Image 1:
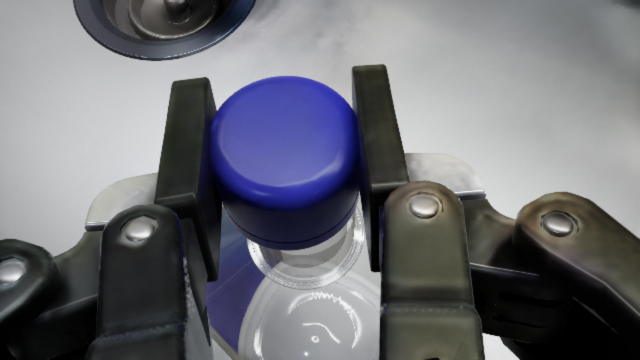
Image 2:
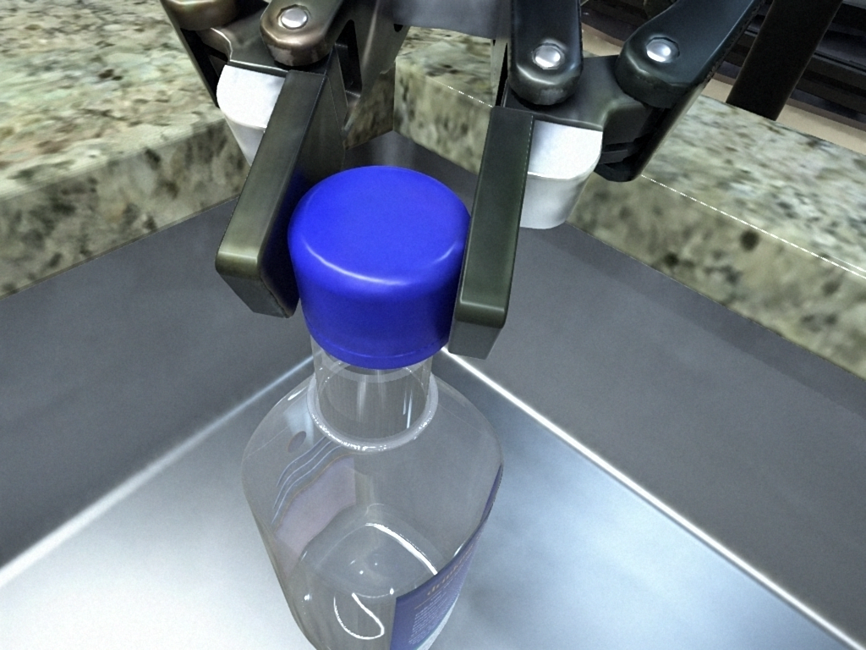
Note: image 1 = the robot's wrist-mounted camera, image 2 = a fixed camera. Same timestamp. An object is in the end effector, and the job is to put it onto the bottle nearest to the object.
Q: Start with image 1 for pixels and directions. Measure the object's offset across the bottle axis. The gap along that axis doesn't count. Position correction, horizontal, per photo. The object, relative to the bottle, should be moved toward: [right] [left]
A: Right
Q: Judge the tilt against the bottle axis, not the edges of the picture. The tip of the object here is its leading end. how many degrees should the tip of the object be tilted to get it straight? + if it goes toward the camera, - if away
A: -6°
